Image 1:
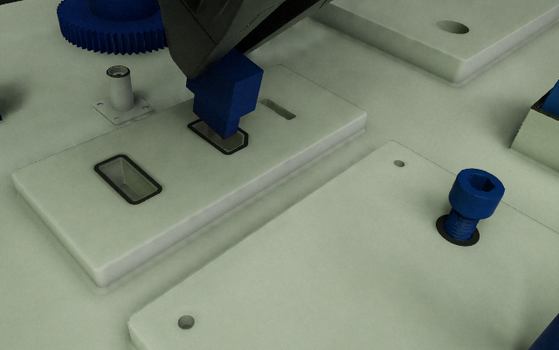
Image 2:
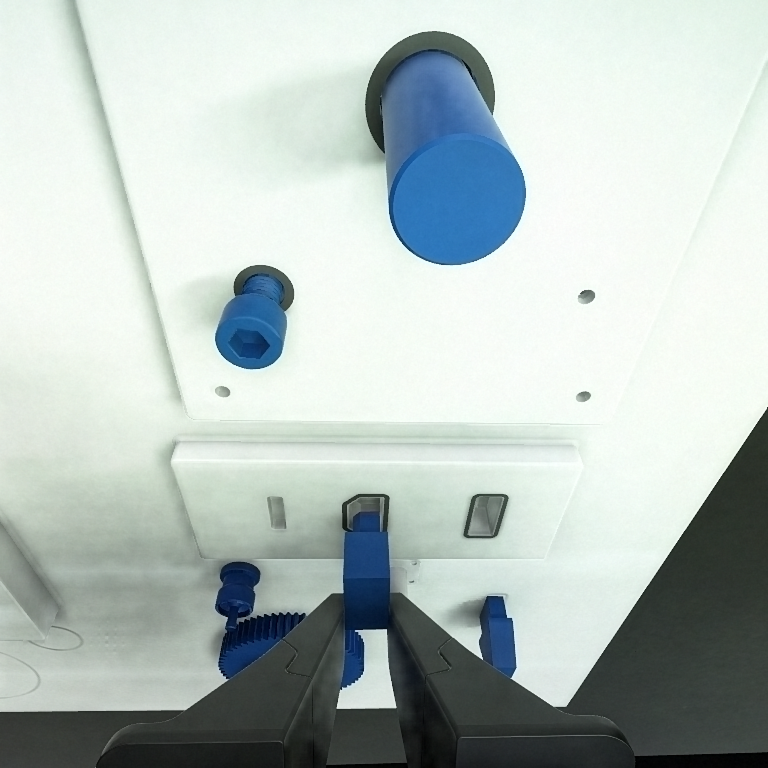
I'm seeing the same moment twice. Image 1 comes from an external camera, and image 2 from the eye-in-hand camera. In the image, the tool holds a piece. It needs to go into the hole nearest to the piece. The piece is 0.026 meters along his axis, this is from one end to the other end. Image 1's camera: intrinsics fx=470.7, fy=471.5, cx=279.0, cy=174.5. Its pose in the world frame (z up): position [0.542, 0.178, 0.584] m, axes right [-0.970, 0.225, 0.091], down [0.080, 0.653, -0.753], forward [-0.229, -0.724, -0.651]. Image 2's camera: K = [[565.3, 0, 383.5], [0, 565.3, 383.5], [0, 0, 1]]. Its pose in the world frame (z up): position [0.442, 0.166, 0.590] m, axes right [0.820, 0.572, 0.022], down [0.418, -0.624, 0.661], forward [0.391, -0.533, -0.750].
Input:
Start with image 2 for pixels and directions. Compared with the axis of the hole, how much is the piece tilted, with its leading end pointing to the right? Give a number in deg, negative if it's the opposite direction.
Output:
0

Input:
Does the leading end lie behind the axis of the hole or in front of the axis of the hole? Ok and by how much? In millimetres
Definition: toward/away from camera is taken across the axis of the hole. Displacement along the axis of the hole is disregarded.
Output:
Behind, 2 mm

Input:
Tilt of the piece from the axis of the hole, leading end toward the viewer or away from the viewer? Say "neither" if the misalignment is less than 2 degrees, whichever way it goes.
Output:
Away

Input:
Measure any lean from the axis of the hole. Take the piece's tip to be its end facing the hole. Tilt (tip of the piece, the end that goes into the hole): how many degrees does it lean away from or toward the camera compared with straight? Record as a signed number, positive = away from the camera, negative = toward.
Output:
10°
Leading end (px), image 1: (216, 121)
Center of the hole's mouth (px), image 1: (220, 132)
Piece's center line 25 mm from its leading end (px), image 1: (226, 61)
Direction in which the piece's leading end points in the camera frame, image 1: [-0.21, 0.65, 0.73]
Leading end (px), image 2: (366, 531)
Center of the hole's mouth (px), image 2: (366, 517)
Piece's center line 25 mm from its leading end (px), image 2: (366, 601)
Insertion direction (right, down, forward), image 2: [-0.02, -0.66, 0.75]
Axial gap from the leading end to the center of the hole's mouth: 4 mm
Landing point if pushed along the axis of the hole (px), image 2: (366, 520)
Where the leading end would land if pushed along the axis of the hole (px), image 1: (216, 130)

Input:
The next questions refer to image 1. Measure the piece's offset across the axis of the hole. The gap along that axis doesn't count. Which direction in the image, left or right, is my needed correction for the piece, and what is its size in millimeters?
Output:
Right, 1 mm

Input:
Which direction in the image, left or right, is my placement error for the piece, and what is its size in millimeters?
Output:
Left, 1 mm
